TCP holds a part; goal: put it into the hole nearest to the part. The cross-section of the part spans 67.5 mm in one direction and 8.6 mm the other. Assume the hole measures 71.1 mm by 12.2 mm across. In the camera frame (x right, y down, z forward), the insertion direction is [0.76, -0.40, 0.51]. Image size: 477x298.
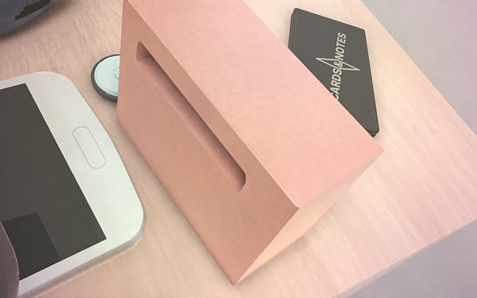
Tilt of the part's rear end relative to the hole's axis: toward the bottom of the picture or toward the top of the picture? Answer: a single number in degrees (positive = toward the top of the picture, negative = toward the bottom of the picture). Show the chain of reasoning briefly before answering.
Leading end at (114, 144)
30 mm back along its center line: (18, 179)
If it were straight, that would be at (21, 184)
The difference has a component of 5.7 px toward the top of the picture
At about 3.44 px/mm, that's 5.7 / 3.44 = 1.7 mm
Its rear end leans asin(1.7 / 30) = 3° that way, so its leading end points toward the bottom of the picture
Answer: 3

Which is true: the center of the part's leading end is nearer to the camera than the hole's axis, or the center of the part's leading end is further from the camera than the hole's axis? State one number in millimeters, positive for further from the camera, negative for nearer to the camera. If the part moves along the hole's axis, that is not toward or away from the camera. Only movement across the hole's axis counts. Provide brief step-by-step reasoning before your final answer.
Leading end at (114, 144), hole at (186, 112)
Gap along the axis ≈ 31.1 mm
Pushed straight in, it lands at (191, 111)
Its miss has a component of 5.1 px nearer to the camera
Scale that way ≈ 1.24 px/mm
Offset = 5.1 / 1.24 = 4.1 mm
Answer: -4.1

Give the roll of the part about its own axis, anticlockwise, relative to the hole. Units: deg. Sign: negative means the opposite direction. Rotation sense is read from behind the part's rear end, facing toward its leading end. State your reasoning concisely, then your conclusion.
Across its leading end, its midline runs from (86, 95) to (144, 197)
Matched to the hole, that would run from (86, 98) to (144, 194)
So it's rolled about 4° clockwise
Answer: -4

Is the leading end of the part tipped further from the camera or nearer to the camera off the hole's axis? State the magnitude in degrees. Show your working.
If it were straight, the part would be seen about 73° from end-on
It's seen about 74° from end-on
Its rear end leans 74 - 73 = 1° further from the camera, so its leading end points nearer to the camera
Answer: nearer, 1°
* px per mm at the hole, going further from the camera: 1.2
